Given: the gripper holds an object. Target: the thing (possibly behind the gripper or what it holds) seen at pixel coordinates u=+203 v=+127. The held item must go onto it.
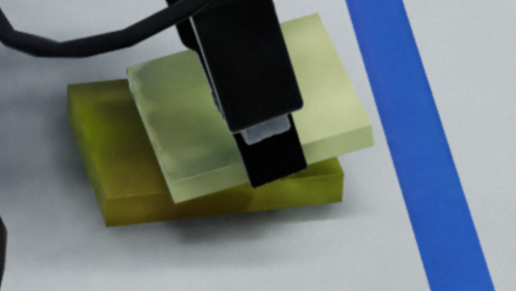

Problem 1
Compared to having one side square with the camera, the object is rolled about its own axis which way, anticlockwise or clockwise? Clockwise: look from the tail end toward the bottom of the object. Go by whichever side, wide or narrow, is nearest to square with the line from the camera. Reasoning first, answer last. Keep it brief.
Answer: Across its bottom, its midline runs from [151, 143] to [347, 88]
Square to the camera, that would run from [149, 136] to [349, 96]
So it's rolled about 7° anticlockwise
Answer: anticlockwise
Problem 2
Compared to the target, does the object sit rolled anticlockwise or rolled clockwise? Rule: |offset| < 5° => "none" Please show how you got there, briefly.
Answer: Across its bottom, its midline runs from [151, 143] to [347, 88]
Matched to the target, that would run from [151, 143] to [347, 89]
So it's rolled about 0°
Answer: none
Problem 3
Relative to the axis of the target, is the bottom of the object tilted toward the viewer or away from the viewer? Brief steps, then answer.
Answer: If it were straight, the object would be seen about 56° from end-on
It's seen about 53° from end-on
Its tail end leans 56 - 53 = 3° toward the viewer, so its bottom points away from the viewer
Answer: away
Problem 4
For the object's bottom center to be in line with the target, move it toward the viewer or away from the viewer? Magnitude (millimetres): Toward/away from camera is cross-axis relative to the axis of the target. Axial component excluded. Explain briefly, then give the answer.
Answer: Bottom at [249, 116], target at [203, 127]
Gap along the axis ≈ 16.9 mm
Pushed straight on, it lands at [247, 153]
Its miss has a component of 23.9 px toward the viewer
Scale that way ≈ 1.51 px/mm
Offset = 23.9 / 1.51 = 15.8 mm
Answer: away, 15.8 mm
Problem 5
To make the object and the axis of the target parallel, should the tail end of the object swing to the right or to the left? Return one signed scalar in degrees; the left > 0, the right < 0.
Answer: -11
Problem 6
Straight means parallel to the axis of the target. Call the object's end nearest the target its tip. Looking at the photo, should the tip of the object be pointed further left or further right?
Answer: It should be pointed further left.
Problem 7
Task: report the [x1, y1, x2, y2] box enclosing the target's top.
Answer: [65, 61, 345, 198]
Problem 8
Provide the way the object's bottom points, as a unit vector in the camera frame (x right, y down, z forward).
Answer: [0.16, 0.77, 0.62]
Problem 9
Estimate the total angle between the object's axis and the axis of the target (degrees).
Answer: 12°
